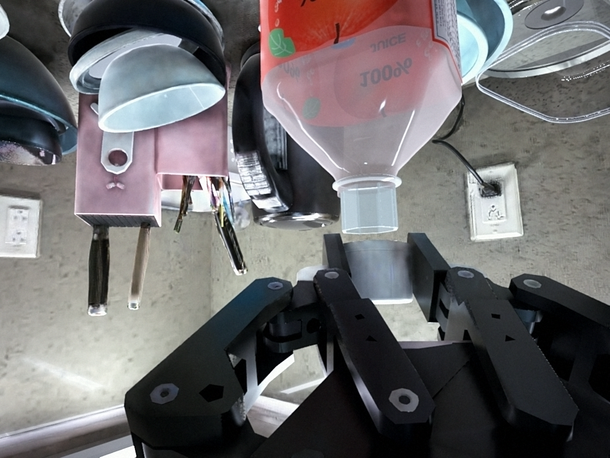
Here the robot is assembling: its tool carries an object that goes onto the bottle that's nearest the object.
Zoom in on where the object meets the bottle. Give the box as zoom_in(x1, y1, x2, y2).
zoom_in(320, 170, 460, 310)
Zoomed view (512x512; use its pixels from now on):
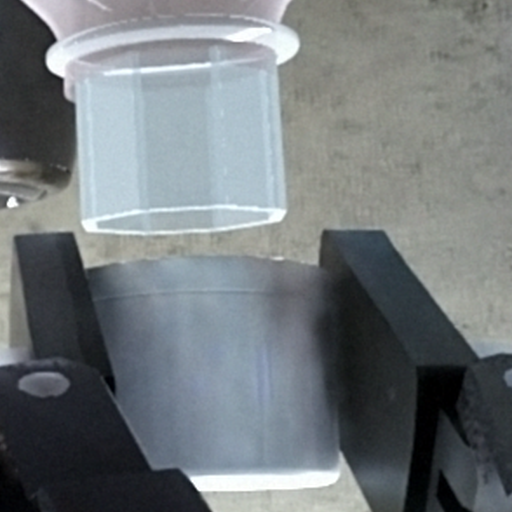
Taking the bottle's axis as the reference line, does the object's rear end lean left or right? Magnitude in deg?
0°
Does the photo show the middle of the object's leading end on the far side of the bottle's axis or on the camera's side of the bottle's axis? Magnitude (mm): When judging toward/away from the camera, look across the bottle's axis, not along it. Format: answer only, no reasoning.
12.7 mm to the camera's side
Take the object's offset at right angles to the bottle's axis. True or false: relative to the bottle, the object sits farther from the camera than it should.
False
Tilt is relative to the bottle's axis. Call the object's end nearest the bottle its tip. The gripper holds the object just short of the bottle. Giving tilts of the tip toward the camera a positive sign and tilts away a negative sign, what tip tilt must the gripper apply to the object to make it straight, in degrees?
+6°
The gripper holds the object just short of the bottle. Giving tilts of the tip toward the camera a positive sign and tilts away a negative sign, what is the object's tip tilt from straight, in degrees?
-6°
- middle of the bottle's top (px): (182, 221)
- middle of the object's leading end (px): (190, 281)
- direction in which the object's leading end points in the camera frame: [0.00, -0.97, 0.23]
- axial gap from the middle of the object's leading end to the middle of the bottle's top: 8.8 mm
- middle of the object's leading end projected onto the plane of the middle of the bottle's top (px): (187, 208)
